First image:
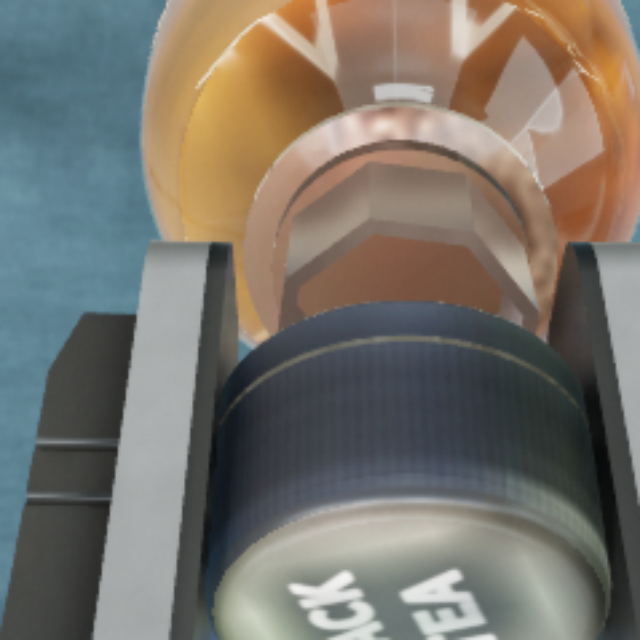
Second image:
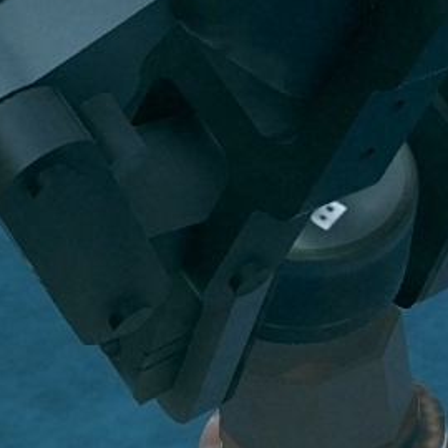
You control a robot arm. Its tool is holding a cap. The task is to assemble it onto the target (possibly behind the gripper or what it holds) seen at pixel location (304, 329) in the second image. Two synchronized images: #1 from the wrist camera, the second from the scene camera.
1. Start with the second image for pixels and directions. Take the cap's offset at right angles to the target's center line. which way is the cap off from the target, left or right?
left
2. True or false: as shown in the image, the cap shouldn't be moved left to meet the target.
True
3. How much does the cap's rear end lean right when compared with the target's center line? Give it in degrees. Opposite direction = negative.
12
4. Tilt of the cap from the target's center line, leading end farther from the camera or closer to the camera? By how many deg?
farther, 19°
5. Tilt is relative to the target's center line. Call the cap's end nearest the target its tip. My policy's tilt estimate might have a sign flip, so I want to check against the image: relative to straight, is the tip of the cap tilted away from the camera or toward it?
The tip is tilted away from the camera.
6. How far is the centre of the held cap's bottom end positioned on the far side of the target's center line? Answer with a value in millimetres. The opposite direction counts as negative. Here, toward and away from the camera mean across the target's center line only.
0
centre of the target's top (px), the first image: (404, 345)
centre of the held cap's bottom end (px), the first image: (400, 422)
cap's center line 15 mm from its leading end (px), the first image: (408, 606)
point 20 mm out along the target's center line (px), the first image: (411, 481)
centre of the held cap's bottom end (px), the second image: (286, 249)
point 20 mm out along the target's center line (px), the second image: (282, 198)
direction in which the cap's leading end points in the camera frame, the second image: [-0.15, 0.61, 0.78]
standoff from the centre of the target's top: 13 mm
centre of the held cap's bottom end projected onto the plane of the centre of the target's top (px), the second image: (299, 330)
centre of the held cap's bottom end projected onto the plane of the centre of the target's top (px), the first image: (397, 343)
